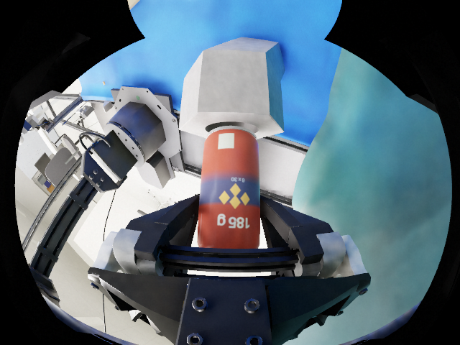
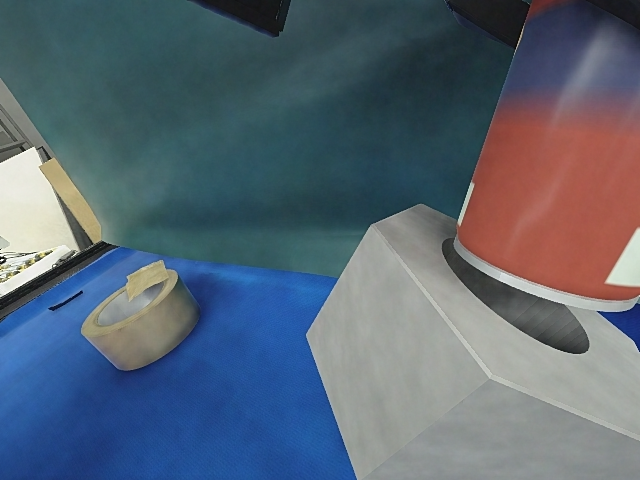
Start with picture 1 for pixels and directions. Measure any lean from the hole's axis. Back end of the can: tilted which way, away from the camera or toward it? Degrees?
Toward the camera, 17.8°
